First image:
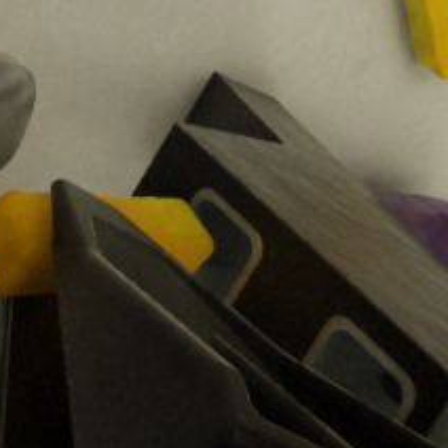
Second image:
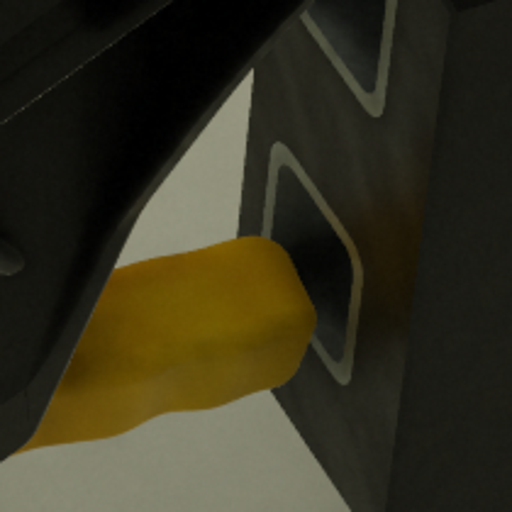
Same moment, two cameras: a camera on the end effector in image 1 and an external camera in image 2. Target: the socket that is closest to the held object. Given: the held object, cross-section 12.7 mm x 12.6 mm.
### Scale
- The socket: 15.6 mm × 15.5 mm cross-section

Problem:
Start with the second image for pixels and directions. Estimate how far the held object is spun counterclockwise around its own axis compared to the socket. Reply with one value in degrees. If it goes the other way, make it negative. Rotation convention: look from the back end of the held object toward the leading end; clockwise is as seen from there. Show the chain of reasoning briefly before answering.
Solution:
Across its leading end, its midline runs from x=270, y=262 to x=315, y=350
Matched to the socket, that would run from x=268, y=269 to x=317, y=343
So it's rolled about 11° clockwise
Answer: -11

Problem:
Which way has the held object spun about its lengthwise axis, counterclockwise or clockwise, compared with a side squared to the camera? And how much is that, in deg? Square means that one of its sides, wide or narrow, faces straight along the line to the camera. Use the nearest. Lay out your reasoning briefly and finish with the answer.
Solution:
Across its leading end, its midline runs from x=270, y=262 to x=315, y=350
Square to the camera, that would run from x=279, y=252 to x=306, y=359
So it's rolled about 30° counterclockwise
Answer: counterclockwise, 30°

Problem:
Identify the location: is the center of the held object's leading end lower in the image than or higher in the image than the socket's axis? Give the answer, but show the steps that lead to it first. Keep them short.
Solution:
Leading end at x=292, y=306, socket at x=310, y=262
Gap along the axis ≈ 2.1 mm
Pushed straight in, it lands at x=312, y=300
Its miss has a component of 36.0 px down in the image
Scale that way ≈ 10.51 px/mm
Offset = 36.0 / 10.51 = 3.4 mm
Answer: lower

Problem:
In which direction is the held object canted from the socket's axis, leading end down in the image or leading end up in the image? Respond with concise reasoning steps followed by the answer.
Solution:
Leading end at x=292, y=306
20 mm back along its center line: x=105, y=352
If it were straight, that would be at x=104, y=365
The difference has a component of 12.1 px up in the image
At about 10.64 px/mm, that's 12.1 / 10.64 = 1.1 mm
Its back end leans asin(1.1 / 20) = 3° that way, so its leading end points down in the image
Answer: down

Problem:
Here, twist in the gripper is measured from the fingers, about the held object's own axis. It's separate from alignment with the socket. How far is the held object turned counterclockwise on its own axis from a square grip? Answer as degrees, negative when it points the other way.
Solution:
-6

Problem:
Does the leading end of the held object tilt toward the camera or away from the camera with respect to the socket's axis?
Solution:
away
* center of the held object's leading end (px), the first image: x=187, y=242
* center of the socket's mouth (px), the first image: x=210, y=252
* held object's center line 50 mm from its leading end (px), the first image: x=10, y=244
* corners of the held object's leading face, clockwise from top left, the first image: x=187, y=200, x=221, y=247, x=186, y=284, x=154, y=237
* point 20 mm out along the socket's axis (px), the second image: x=121, y=321
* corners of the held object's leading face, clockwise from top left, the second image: x=284, y=228, x=329, y=316, x=301, y=383, x=257, y=296
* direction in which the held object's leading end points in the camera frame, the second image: [0.89, -0.21, 0.41]
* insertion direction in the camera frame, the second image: [0.89, -0.27, 0.36]
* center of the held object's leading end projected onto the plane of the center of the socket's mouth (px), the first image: x=193, y=242

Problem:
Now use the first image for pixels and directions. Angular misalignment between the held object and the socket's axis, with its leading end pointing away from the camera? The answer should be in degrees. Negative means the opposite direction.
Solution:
+4

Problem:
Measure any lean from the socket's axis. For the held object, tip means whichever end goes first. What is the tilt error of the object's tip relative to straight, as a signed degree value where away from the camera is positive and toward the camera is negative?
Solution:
+4°
